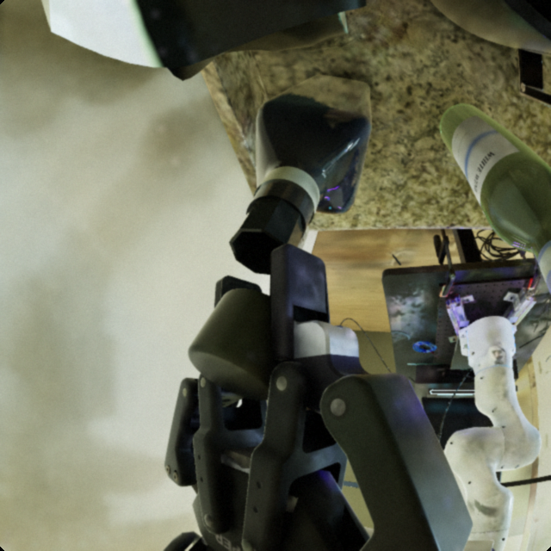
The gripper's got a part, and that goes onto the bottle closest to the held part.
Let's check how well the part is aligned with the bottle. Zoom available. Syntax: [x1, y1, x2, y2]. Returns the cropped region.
[160, 200, 380, 420]
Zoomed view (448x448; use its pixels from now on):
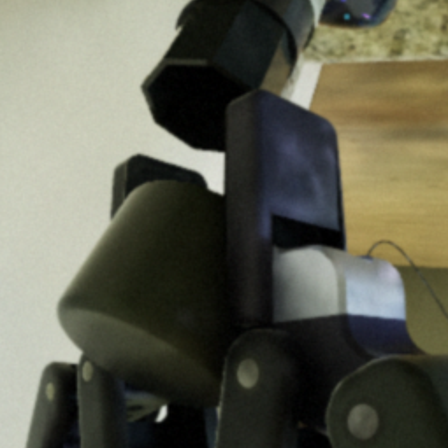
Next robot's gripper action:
Tilt the part's tail end 5° right and 3° away from the camera, pivoting on its leading end. Shift the part 10.8 mm left and 6.4 mm toward the camera. Then push it straight on.
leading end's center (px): [203, 243]
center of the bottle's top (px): [202, 108]
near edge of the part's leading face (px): [229, 197]
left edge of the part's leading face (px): [126, 201]
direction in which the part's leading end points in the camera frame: [0.36, -0.65, 0.67]
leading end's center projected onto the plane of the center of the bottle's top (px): [242, 149]
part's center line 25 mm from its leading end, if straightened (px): [152, 367]
